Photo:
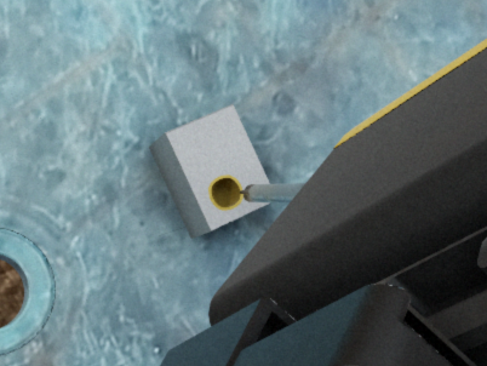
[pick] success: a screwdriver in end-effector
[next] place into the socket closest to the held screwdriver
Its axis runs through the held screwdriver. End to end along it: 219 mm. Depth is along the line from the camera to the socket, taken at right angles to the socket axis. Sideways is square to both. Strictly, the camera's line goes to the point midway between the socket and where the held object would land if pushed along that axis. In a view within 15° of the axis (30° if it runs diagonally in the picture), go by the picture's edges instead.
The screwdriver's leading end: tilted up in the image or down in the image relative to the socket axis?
up

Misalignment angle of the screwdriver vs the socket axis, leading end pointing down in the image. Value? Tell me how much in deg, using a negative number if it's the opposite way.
-8

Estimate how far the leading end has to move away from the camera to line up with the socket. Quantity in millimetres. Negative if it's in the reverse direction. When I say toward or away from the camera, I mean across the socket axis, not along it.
-1.2

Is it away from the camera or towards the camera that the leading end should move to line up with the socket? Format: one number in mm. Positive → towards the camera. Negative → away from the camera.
+1.2
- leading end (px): (244, 193)
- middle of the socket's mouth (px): (226, 192)
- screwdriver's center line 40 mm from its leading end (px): (286, 193)
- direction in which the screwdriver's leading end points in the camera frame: [-0.40, 0.03, 0.92]
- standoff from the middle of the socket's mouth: 14.9 mm
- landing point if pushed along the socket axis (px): (232, 198)
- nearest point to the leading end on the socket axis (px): (237, 186)
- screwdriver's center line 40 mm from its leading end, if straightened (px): (280, 176)
